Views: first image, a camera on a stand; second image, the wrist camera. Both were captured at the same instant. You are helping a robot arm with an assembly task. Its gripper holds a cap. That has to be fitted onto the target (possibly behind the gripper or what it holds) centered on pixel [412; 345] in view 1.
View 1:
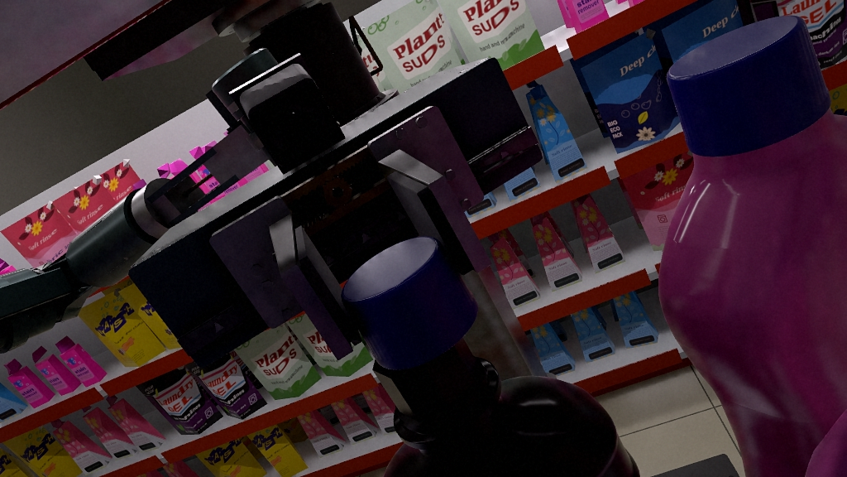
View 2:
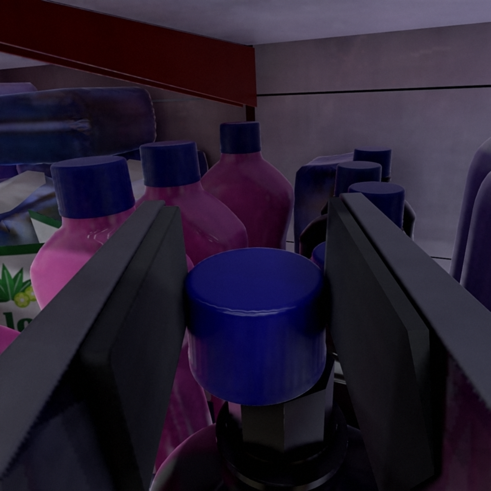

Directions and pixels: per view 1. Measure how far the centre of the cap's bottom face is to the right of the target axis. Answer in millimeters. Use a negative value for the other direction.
4.8
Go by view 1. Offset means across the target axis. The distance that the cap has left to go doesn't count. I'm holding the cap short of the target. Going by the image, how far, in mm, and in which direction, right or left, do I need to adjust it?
4.8 mm, left
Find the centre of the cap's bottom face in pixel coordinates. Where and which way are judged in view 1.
[426, 329]
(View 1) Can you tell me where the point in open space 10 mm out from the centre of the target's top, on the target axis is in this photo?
[393, 313]
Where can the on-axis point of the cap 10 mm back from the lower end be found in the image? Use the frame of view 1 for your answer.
[406, 297]
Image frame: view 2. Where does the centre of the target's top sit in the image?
[279, 360]
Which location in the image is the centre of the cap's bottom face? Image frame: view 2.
[257, 353]
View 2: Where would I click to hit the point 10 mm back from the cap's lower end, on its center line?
[255, 313]
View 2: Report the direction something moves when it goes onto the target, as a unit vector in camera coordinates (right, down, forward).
[0.05, 0.92, 0.38]
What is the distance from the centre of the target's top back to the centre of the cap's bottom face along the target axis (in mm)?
1.9
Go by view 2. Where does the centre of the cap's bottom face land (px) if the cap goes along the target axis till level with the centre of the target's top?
[257, 360]
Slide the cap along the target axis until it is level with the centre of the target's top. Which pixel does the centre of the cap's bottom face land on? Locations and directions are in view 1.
[429, 335]
